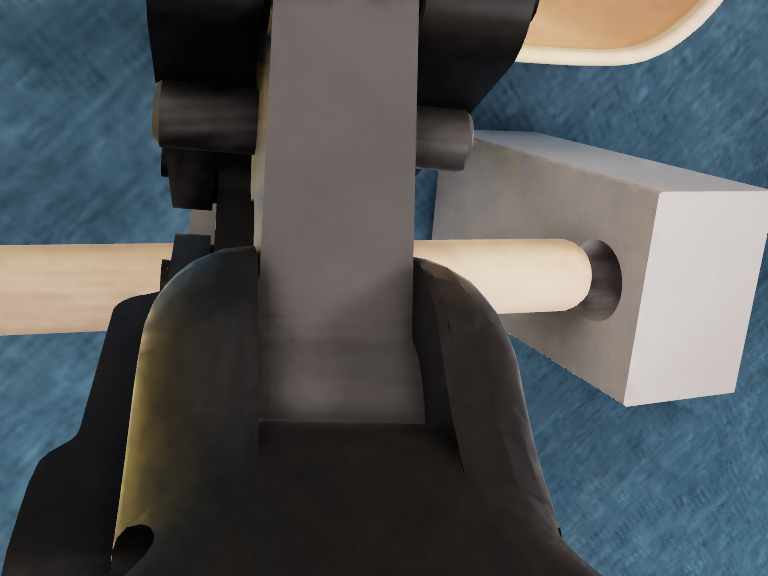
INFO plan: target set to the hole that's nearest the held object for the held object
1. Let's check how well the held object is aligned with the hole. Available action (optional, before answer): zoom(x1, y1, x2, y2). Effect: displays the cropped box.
zoom(470, 220, 650, 400)
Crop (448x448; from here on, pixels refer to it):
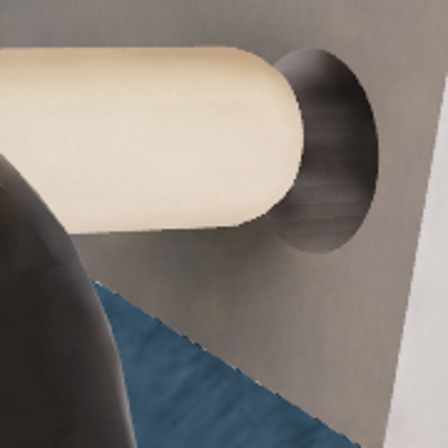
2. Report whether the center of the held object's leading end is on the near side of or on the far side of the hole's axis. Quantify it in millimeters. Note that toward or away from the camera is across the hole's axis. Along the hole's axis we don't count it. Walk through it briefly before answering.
Leading end at (274, 135), hole at (310, 151)
Gap along the axis ≈ 3.4 mm
Pushed straight in, it lands at (306, 133)
Its miss has a component of 2.9 px to the far side
Scale that way ≈ 7.48 px/mm
Offset = 2.9 / 7.48 = 0.4 mm
Answer: Far side, 0.4 mm
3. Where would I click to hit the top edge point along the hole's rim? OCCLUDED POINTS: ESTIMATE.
(304, 47)
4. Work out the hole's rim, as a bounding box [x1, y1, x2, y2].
[247, 48, 378, 253]
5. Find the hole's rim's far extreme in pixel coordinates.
(247, 154)
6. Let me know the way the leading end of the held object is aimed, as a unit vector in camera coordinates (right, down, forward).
[0.92, -0.03, 0.39]
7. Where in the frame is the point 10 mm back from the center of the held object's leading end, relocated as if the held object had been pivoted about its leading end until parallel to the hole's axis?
(175, 140)
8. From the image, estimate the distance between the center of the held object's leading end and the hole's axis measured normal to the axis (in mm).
1.6 mm
